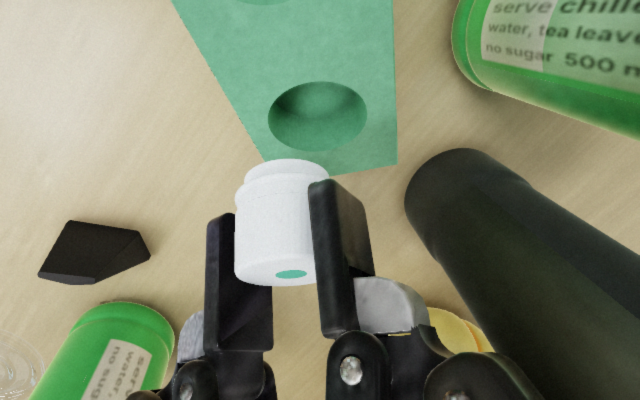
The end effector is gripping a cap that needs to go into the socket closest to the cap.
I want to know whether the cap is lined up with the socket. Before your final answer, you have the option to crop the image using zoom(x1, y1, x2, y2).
zoom(140, 60, 440, 360)
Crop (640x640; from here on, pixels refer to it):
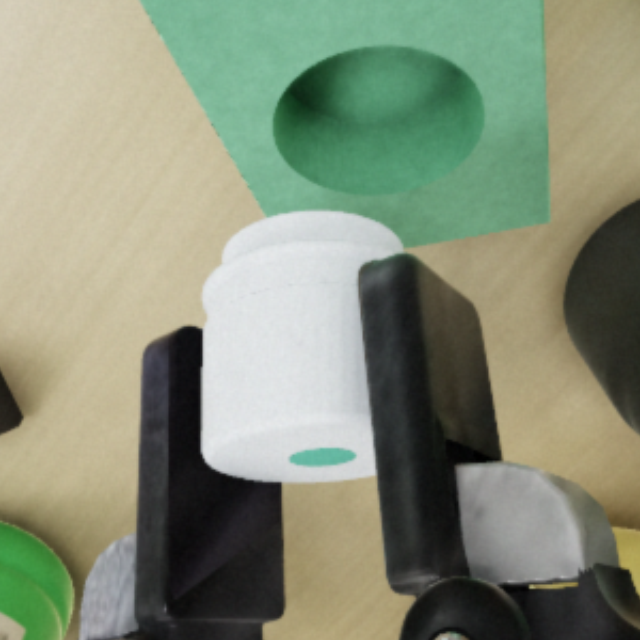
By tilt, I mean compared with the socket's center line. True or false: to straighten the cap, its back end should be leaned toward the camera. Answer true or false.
true
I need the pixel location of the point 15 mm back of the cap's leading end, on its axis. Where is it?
(318, 356)
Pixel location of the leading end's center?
(314, 258)
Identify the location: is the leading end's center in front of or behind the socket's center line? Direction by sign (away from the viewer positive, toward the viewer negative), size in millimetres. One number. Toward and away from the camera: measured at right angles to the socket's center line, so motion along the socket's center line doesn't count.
-1
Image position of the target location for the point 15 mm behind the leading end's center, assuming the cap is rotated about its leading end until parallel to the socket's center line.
(317, 353)
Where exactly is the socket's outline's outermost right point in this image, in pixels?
(484, 123)
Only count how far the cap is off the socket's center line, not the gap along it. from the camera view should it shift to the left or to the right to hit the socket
to the right
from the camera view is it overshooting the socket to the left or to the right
to the left
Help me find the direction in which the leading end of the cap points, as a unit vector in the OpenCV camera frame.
[-0.08, -0.90, 0.44]
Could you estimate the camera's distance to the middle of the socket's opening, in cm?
12.6 cm
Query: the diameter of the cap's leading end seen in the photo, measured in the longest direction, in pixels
181
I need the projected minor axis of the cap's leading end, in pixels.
88
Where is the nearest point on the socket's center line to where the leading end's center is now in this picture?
(391, 255)
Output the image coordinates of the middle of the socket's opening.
(379, 129)
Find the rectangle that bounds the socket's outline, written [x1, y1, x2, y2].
[272, 45, 484, 195]
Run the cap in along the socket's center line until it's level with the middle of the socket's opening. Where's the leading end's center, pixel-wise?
(309, 130)
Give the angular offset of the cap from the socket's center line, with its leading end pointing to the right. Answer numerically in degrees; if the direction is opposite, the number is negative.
0.0
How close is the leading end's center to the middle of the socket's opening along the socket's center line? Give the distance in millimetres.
24 mm
